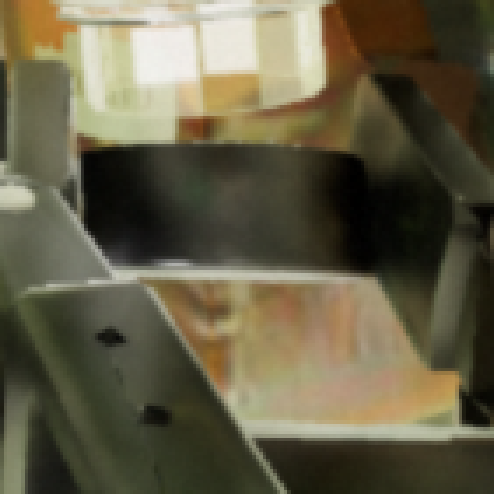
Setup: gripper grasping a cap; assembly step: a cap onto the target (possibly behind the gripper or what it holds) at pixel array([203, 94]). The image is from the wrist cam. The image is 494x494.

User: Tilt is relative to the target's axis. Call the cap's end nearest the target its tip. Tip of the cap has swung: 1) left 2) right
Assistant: 2

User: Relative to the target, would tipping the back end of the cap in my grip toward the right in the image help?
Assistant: Yes

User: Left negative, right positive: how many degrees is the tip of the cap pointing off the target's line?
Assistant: 3.0°

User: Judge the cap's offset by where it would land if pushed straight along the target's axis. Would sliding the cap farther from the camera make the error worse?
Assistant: No

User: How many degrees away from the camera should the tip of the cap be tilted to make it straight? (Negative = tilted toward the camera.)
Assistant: -19.8°

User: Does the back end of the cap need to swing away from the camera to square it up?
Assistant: Yes

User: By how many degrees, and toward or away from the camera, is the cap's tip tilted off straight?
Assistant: 19.8 degrees, away from the camera.
